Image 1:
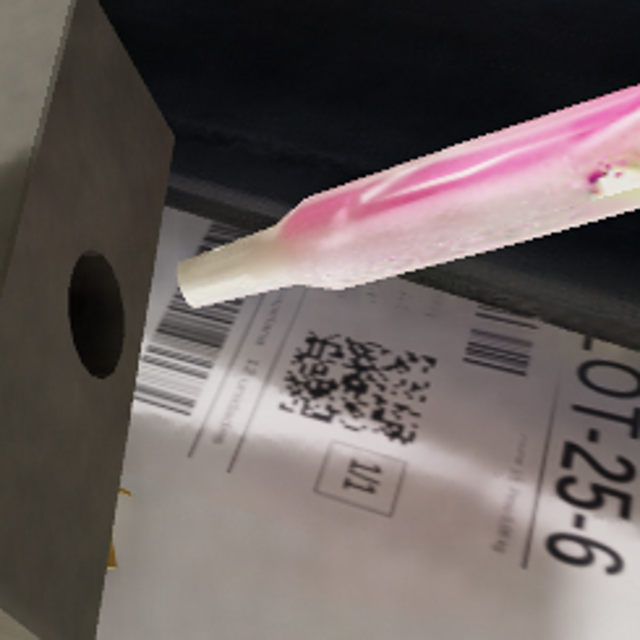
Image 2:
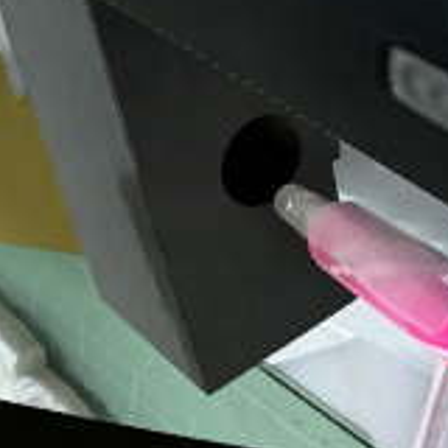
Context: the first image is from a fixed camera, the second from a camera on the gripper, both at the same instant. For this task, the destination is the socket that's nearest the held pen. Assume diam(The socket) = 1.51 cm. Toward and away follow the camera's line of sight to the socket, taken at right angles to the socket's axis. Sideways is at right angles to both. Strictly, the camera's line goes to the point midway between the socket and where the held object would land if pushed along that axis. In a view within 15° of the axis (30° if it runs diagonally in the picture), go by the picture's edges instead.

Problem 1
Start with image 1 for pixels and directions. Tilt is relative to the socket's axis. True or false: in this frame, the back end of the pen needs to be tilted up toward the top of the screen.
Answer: False
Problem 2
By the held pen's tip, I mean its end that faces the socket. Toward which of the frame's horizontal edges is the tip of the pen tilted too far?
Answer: Toward the bottom edge
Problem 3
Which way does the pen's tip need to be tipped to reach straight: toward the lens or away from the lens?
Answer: Toward the lens, by 3°.
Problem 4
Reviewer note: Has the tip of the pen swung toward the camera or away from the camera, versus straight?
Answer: The tip has swung 3° away from the camera.
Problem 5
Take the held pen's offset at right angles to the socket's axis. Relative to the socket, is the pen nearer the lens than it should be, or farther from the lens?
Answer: Nearer
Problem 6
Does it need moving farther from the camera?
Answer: Yes.
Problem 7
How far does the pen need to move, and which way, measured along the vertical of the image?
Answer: 2.6 mm toward the bottom
